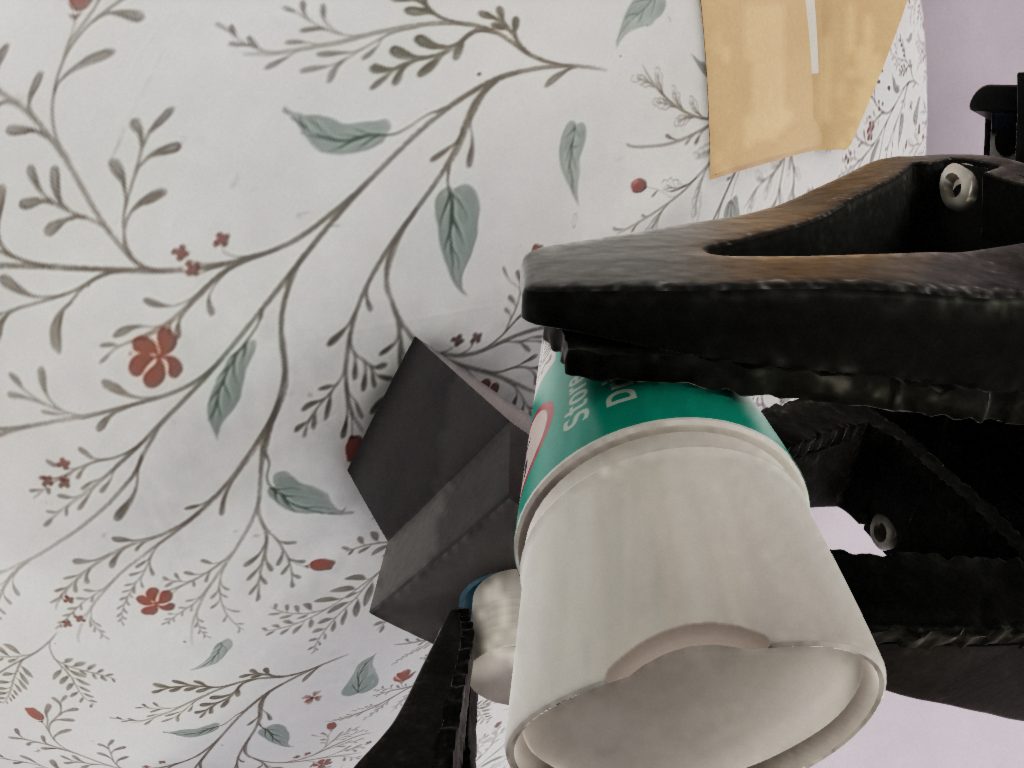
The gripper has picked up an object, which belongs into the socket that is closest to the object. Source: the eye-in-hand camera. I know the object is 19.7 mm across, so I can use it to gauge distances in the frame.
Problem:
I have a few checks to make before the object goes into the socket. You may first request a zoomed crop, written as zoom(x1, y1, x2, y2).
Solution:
zoom(420, 490, 620, 690)
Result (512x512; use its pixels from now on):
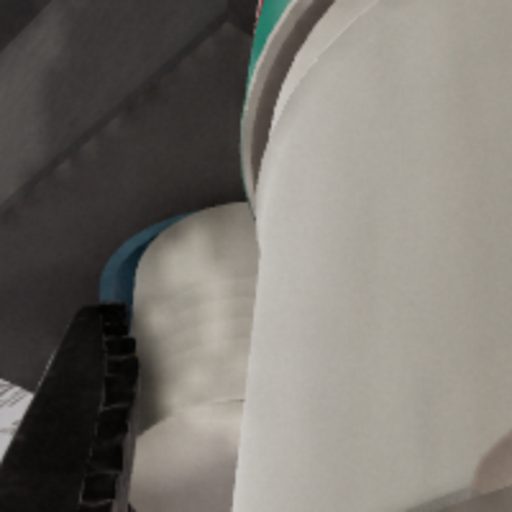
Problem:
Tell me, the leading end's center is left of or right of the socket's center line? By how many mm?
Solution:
0 mm
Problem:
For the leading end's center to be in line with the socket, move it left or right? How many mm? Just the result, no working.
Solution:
0 mm
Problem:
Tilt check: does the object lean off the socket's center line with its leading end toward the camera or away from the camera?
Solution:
Away
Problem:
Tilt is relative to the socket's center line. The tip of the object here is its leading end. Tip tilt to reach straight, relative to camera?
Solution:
8° toward the camera.
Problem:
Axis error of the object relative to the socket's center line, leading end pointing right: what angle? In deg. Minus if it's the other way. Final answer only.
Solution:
-1
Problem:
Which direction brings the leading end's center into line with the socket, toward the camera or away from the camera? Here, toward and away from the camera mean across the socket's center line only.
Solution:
Away
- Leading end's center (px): [255, 287]
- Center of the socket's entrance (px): [249, 300]
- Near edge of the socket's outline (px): [249, 214]
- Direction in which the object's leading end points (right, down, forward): [0.00, -0.35, 0.94]
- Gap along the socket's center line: 2 mm
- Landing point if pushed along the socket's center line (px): [255, 269]
